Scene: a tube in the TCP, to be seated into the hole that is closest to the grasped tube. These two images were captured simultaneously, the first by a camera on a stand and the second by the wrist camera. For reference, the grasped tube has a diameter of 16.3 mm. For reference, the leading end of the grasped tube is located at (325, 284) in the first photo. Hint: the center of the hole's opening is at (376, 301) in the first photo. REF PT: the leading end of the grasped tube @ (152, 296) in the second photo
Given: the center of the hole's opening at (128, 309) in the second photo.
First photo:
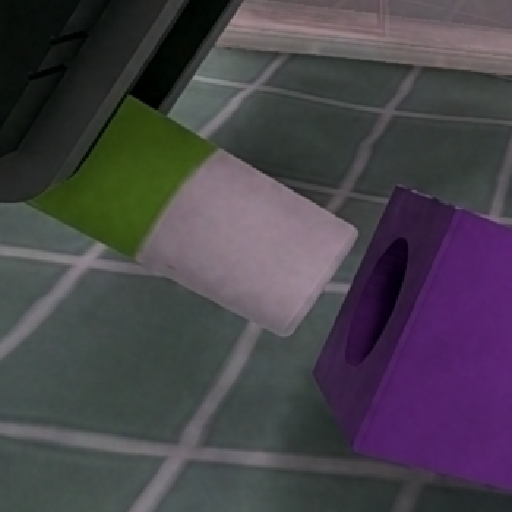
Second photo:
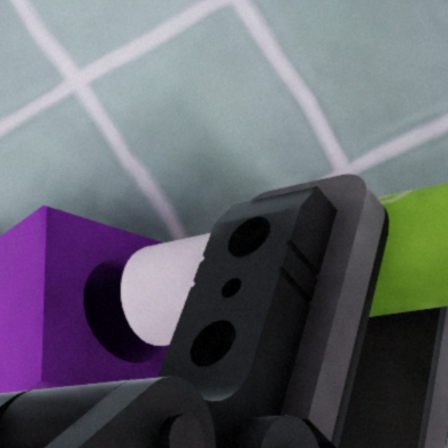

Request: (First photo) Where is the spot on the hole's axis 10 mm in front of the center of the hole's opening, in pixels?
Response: (298, 275)
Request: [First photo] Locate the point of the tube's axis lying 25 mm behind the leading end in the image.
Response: (128, 175)
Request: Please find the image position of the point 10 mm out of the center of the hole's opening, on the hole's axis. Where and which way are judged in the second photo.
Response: (164, 289)
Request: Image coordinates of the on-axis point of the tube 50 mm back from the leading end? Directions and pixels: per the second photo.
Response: (420, 248)
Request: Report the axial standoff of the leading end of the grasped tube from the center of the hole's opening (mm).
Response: 6.7 mm
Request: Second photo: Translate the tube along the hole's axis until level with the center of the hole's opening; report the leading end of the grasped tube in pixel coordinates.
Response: (128, 309)
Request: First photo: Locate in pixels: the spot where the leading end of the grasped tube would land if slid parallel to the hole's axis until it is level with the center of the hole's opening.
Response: (376, 301)
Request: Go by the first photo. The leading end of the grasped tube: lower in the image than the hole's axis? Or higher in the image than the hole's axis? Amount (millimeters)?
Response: 0.0 mm
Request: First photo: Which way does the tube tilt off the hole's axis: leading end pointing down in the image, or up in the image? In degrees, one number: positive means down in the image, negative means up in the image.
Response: 11
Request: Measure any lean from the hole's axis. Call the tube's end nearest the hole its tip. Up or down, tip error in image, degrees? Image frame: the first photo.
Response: Down 11°
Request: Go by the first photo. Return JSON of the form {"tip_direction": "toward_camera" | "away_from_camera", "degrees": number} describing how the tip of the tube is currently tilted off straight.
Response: {"tip_direction": "toward_camera", "degrees": 10}
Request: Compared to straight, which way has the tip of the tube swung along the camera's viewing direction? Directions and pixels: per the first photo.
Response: Toward the camera
